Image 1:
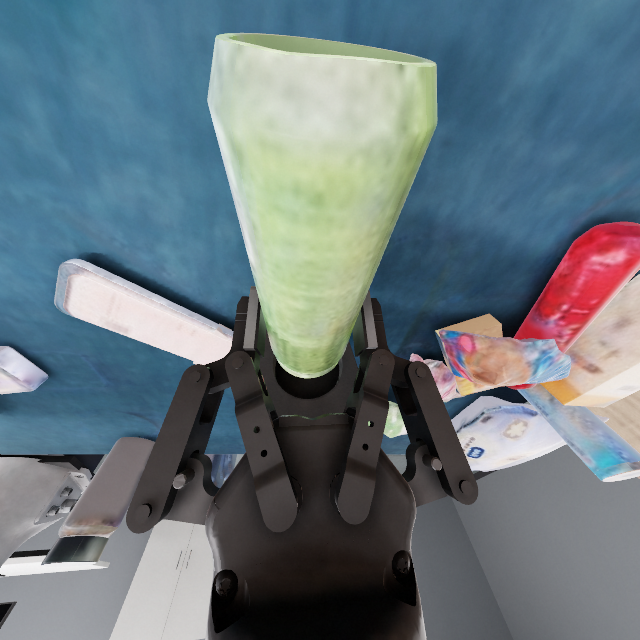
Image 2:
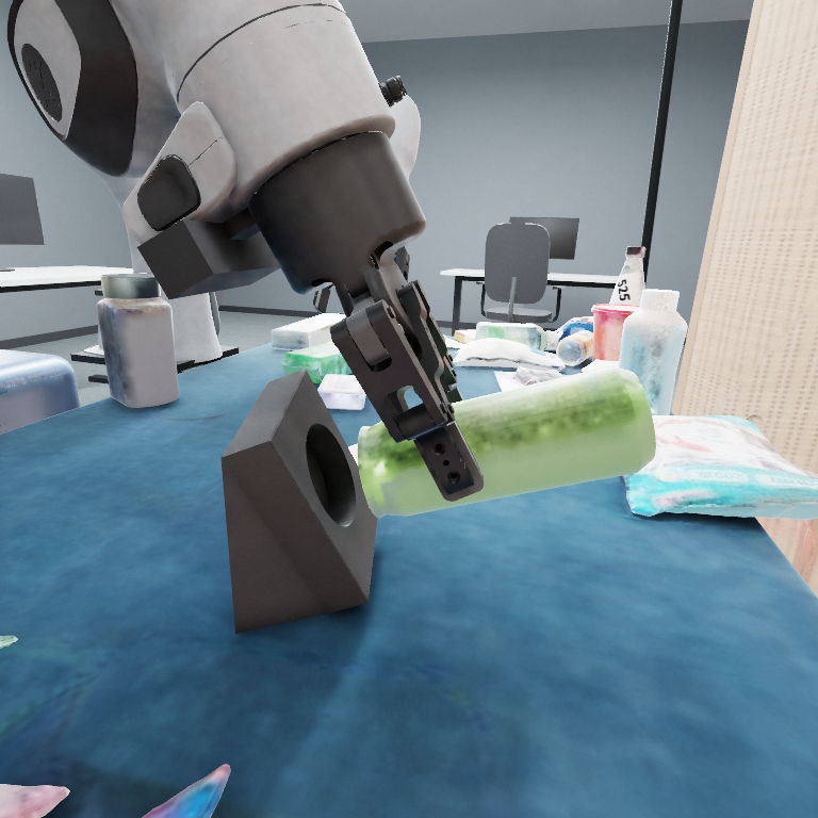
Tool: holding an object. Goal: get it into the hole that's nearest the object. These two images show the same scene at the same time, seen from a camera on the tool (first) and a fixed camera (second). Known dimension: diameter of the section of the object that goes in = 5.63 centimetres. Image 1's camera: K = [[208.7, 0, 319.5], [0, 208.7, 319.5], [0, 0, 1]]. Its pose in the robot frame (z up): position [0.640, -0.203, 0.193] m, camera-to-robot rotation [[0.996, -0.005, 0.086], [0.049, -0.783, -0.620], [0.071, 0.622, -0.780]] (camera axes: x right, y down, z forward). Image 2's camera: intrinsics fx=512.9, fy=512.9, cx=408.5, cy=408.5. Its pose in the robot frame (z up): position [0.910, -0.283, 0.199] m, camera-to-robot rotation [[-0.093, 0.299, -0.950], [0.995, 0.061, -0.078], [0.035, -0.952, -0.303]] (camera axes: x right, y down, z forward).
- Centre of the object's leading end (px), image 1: [308, 346]
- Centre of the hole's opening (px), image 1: [308, 362]
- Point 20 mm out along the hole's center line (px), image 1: [308, 354]
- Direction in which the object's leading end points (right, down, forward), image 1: [-0.08, 0.57, 0.82]
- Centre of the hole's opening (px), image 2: [332, 474]
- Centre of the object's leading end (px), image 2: [371, 472]
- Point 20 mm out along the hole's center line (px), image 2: [364, 463]
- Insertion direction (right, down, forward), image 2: [-0.93, 0.32, 0.19]
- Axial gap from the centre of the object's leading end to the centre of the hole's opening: 22 mm
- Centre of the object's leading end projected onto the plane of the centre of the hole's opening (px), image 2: [337, 483]
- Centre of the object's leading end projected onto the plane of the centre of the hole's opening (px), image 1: [307, 355]
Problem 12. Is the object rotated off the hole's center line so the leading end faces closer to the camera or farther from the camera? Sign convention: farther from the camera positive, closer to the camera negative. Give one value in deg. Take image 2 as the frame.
-1.6
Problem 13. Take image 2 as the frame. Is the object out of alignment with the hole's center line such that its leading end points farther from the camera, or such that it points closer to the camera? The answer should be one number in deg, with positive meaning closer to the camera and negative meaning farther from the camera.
1.6
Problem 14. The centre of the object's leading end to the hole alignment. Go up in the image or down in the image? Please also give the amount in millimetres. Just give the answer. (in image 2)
Up, 6 mm
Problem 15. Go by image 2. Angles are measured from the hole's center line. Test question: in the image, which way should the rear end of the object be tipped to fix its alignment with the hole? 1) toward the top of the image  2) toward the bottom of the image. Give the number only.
1
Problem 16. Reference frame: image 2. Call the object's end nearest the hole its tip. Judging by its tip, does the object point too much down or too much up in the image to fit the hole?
up
